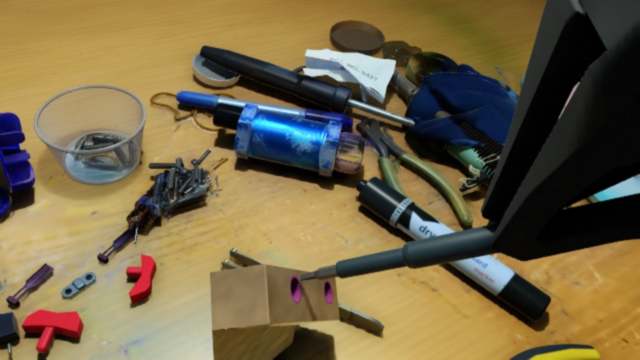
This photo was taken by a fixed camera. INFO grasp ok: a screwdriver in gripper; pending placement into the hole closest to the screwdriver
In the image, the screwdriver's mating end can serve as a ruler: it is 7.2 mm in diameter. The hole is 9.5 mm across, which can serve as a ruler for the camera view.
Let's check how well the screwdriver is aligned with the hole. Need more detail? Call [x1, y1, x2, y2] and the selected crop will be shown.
[260, 240, 360, 340]
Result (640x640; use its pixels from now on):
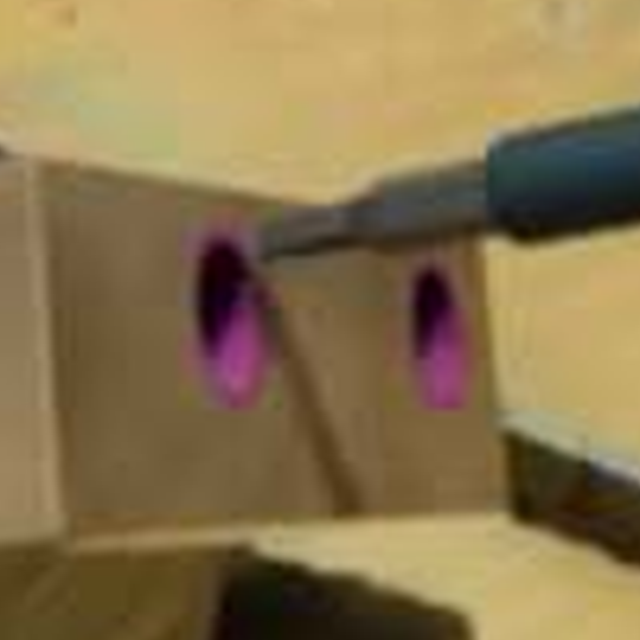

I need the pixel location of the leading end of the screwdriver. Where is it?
(259, 242)

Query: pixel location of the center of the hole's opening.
(229, 314)

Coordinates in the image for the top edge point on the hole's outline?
(220, 238)

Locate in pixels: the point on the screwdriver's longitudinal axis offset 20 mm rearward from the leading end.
(542, 185)

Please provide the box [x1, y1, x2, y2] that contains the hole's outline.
[197, 238, 260, 391]

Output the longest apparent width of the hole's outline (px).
153 px

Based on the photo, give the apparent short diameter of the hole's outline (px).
61 px

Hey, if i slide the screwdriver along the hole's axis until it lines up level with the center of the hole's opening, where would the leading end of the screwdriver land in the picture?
(241, 245)

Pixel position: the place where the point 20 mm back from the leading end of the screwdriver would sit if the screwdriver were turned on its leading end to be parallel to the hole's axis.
(551, 201)

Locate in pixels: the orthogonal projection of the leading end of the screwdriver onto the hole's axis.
(247, 312)

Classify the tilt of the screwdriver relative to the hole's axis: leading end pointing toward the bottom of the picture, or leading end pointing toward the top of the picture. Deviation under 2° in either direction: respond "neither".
down

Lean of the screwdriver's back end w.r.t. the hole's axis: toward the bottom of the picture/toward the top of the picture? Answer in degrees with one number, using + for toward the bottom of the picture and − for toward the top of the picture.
-3

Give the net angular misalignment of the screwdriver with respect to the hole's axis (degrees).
4°
